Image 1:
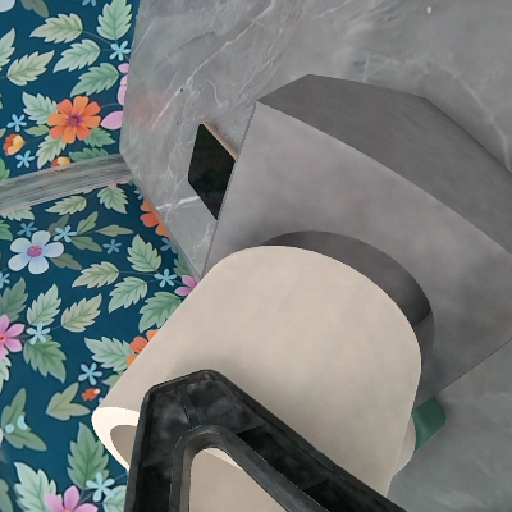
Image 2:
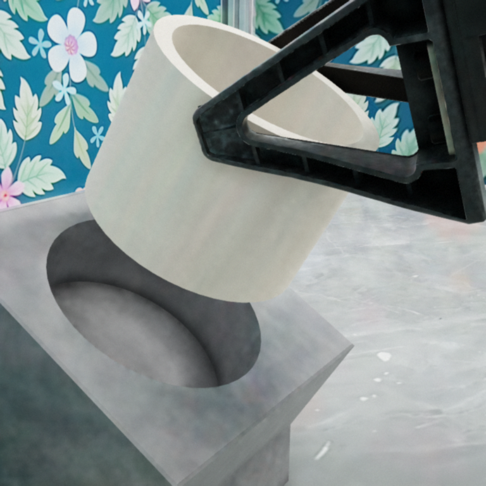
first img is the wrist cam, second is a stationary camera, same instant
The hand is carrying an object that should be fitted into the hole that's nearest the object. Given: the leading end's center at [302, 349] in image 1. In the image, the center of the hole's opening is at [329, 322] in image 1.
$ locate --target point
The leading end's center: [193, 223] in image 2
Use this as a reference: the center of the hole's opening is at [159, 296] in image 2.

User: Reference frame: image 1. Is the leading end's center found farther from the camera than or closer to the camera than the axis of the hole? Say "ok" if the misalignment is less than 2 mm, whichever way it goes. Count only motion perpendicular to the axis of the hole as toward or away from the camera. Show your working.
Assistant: Image 1: leading end at [302, 349], hole at [329, 322]
Image 2: leading end at [193, 223], hole at [159, 296]
Let g be the gap along the axis, d the offset away from image 1's camera, and s the offset to the right in image 1
s ≈ -5.3 mm
In image 1 it looks 11.9 mm out along the axis: 0.73 g + 0.69 d + 0.02 s = 11.9
In image 2 it looks 27.9 mm out along the axis: 0.81 g - 0.57 d - 0.13 s = 27.9
Solving: g = 26.3 mm, d = -10.4 mm
Final answer: Closer
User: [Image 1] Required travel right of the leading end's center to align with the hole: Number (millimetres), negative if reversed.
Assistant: +5.3
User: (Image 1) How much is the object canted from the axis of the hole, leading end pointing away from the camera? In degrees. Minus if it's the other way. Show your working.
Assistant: If it were straight, the object would be seen about 52° from end-on
It's seen about 51° from end-on
Its rear end leans 52 - 51 = 1° closer to the camera, so its leading end points farther from the camera
Final answer: +1
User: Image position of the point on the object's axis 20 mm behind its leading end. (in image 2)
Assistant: [218, 178]
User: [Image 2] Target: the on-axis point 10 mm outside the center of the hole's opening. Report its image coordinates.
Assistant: [171, 276]
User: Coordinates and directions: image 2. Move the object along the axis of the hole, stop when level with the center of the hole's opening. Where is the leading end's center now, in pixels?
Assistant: [161, 277]
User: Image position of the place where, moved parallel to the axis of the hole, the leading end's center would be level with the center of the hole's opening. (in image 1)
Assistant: [324, 299]
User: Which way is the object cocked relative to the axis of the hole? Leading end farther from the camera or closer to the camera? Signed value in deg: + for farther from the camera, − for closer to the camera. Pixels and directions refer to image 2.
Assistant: -1
